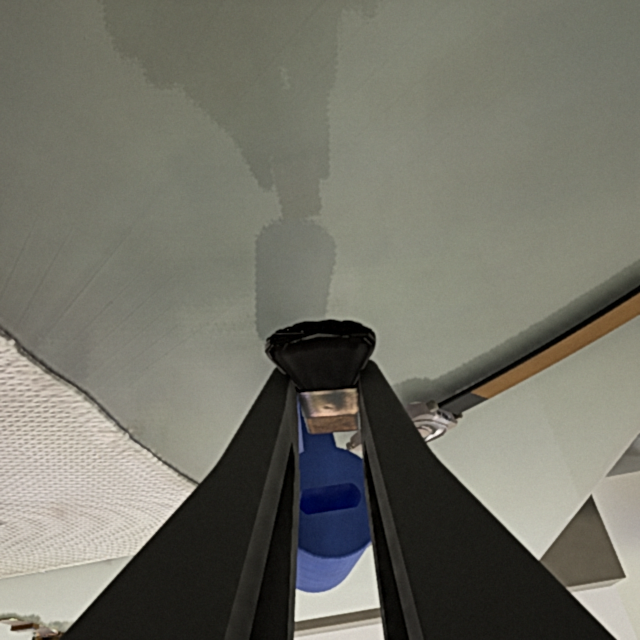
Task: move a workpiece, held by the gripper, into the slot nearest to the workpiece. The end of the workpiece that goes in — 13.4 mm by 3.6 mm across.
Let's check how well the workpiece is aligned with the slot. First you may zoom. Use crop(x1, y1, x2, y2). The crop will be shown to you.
crop(190, 240, 510, 560)
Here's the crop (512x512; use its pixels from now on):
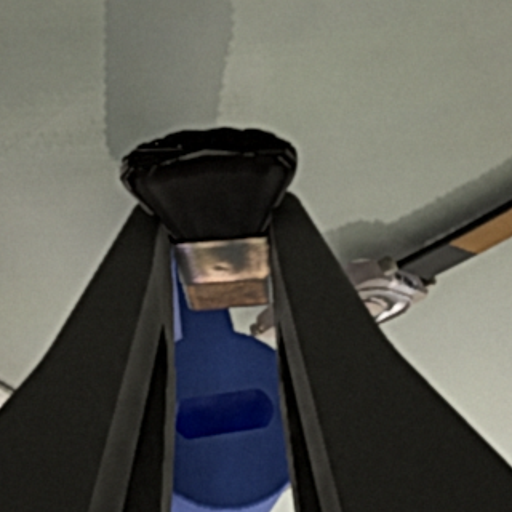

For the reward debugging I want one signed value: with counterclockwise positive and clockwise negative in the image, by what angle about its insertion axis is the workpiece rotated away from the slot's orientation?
-8°

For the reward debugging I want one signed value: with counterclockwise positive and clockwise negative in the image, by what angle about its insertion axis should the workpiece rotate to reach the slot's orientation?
8°

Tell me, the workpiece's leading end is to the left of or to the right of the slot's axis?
Left

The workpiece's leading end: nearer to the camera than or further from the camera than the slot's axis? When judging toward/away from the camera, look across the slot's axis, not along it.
Further

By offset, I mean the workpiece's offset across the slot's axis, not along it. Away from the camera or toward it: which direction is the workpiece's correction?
Toward the camera.

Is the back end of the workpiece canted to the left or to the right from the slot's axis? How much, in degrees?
Left, 10 degrees

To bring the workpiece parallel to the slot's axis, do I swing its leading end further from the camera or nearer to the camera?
Nearer

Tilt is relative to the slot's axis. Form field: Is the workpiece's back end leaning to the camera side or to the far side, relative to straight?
The back end leans 4° to the camera side.
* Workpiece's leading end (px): (230, 299)
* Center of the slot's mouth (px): (223, 413)
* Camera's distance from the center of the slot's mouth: 14.1 cm
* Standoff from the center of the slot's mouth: 23 mm
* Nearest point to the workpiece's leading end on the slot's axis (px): (241, 361)
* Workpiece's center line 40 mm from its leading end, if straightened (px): (274, 138)
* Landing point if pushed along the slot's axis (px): (214, 357)
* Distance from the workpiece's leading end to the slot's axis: 9 mm
